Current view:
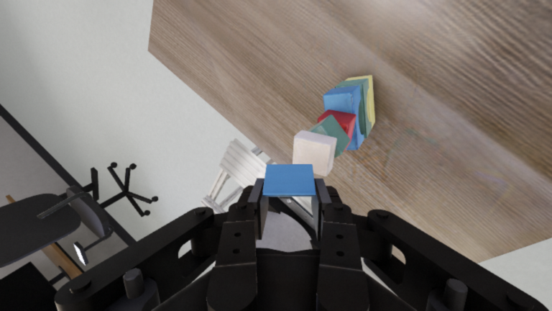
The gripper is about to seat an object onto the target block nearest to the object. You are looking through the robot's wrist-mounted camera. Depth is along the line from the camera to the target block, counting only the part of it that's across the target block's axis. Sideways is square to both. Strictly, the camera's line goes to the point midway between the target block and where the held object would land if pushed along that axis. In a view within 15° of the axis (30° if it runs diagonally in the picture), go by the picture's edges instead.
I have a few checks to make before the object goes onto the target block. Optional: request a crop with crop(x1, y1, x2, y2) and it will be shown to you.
crop(240, 140, 360, 260)
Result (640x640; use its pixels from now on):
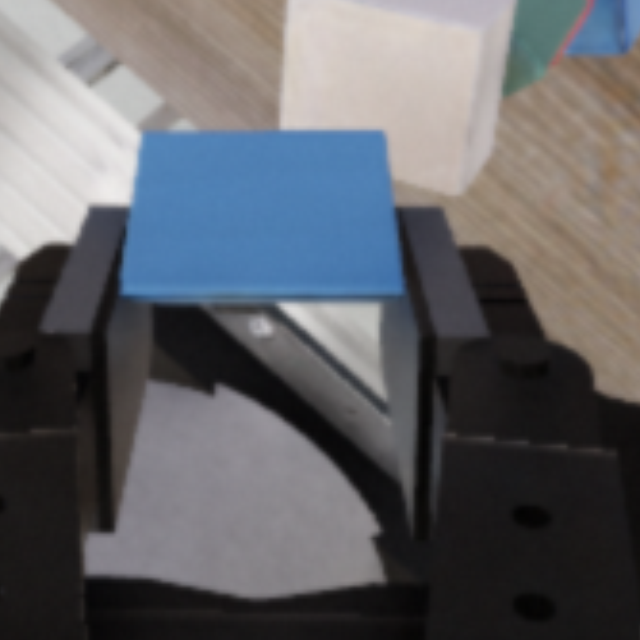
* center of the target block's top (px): x=373, y=92
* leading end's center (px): x=265, y=215
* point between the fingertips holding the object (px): x=265, y=301
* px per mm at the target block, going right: 6.8
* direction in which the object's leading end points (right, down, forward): [0.06, -0.56, 0.83]

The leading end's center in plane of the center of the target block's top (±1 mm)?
no
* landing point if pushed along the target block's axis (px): x=374, y=90
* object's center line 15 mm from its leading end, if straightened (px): x=208, y=279

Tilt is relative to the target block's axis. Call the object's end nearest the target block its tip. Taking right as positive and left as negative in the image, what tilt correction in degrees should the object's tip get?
24°
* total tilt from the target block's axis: 26°
